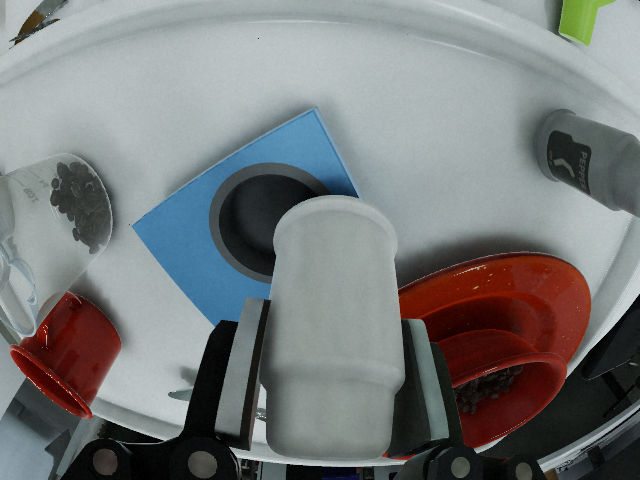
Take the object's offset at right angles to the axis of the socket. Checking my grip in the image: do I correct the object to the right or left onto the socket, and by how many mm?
Left, 24 mm
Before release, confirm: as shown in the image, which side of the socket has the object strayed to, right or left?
Right
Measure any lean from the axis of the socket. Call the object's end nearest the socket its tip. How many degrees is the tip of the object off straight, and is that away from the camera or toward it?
15°, toward the camera
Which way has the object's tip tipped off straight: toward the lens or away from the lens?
Toward the lens, by 15°.
